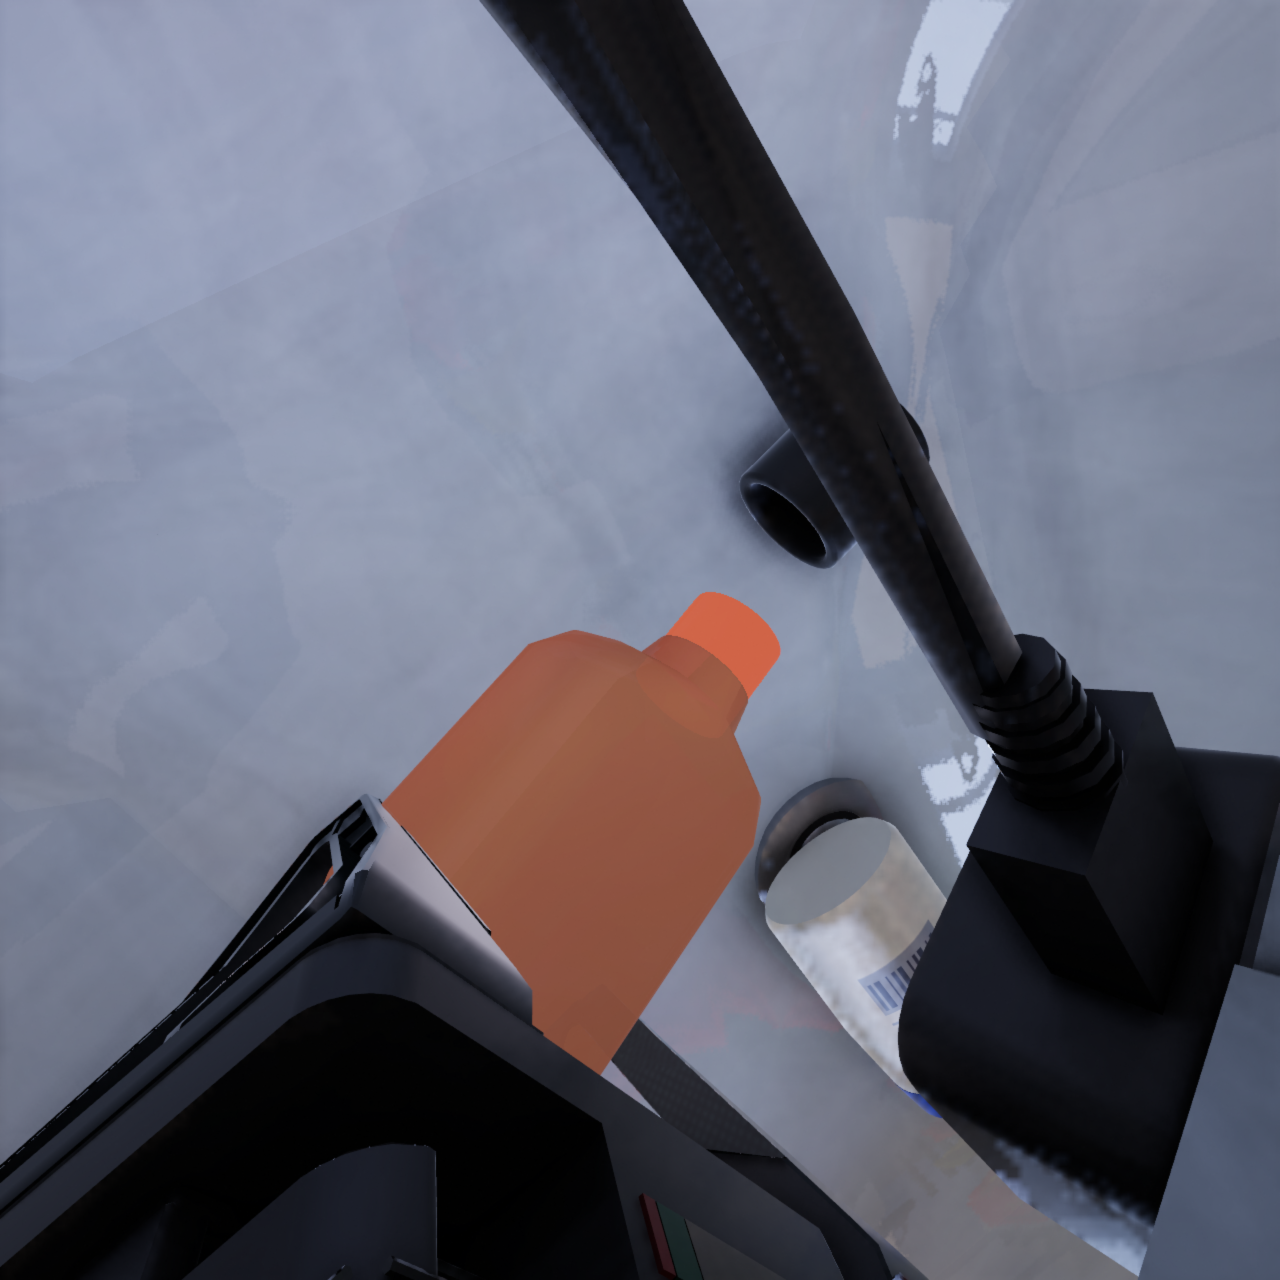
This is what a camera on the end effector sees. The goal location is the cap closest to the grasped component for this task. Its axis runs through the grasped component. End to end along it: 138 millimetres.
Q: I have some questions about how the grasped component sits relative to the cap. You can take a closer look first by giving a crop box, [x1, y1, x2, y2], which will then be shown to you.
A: [480, 380, 1020, 920]
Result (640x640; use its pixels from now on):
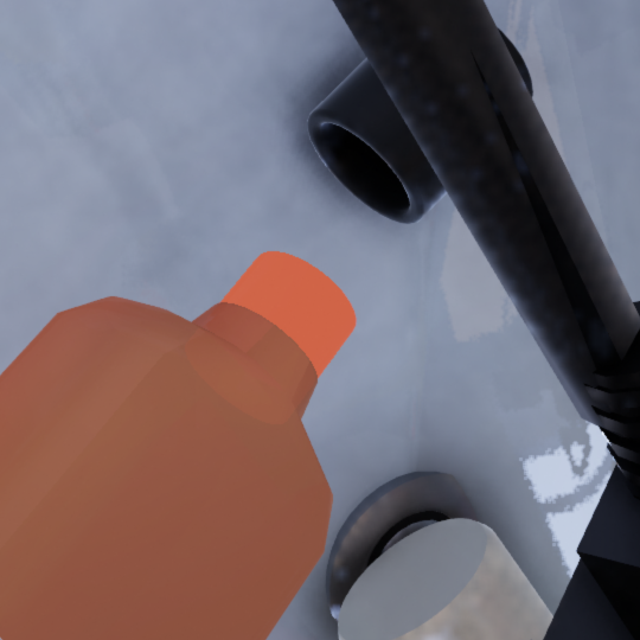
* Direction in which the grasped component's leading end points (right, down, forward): [0.60, -0.72, 0.35]
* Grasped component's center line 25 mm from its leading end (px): [228, 392]
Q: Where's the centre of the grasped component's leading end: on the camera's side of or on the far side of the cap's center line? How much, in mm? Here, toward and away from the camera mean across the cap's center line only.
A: 5.9 mm to the camera's side
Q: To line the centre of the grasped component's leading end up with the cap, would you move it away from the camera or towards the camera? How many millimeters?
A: 5.9 mm away
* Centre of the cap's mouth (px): [360, 171]
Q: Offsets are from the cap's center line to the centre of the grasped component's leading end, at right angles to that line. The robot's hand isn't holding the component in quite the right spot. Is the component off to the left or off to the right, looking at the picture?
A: It's off to the right.
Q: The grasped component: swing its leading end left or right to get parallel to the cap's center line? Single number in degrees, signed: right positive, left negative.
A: 6
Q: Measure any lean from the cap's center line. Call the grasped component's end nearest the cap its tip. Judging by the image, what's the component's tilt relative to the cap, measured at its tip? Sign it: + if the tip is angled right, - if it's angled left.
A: -6°
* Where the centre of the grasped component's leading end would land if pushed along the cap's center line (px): [401, 196]
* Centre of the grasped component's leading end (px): [304, 293]
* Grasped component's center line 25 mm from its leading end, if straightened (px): [212, 386]
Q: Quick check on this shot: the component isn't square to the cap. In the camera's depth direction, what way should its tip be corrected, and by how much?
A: Toward the camera, 16°
